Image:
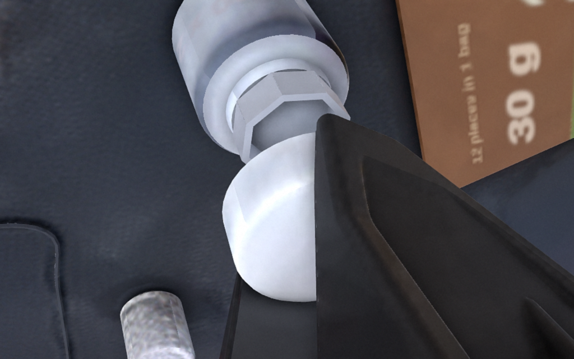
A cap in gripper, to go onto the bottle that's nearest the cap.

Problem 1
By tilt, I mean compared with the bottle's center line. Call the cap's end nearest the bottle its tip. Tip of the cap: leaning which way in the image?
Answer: Right

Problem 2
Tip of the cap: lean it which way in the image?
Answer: Left

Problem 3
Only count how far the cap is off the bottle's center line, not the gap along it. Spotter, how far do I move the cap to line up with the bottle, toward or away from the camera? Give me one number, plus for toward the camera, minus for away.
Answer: -9.9 mm

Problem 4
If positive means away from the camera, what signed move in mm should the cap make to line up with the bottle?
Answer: +9.9 mm

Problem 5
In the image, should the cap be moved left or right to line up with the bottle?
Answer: Right
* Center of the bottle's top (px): [296, 139]
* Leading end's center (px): [307, 193]
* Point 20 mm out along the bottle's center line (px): [331, 212]
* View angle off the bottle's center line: 42.7°
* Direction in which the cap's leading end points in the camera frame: [-0.25, -0.67, 0.70]

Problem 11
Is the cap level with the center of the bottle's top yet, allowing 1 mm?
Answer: No
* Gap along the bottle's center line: 23.0 mm
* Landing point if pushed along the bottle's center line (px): [267, 107]
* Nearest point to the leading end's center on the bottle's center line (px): [337, 224]
